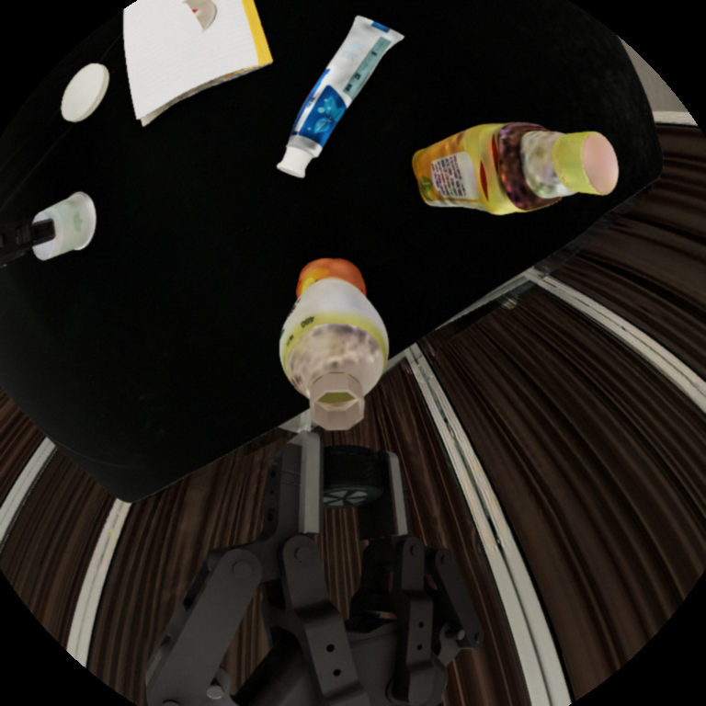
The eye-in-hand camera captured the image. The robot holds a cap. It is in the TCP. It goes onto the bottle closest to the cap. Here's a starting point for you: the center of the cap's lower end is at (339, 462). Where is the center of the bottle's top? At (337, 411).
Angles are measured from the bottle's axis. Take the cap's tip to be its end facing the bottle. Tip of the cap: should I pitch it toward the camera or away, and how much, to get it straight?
Away, 13°
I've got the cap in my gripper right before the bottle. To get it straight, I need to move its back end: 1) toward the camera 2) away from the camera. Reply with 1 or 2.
1
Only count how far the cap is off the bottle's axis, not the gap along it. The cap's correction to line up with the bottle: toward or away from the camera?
Toward
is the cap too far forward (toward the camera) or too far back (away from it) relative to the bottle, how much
too far back, 10.3 mm
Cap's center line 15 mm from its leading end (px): (343, 496)
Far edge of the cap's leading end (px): (340, 476)
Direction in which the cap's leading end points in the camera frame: [-0.12, -0.68, 0.73]
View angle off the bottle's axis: 42°
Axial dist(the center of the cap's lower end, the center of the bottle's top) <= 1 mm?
No
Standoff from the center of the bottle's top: 20.9 mm
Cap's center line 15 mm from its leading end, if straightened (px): (341, 492)
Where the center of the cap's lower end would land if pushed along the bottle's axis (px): (337, 427)
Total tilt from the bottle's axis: 13°
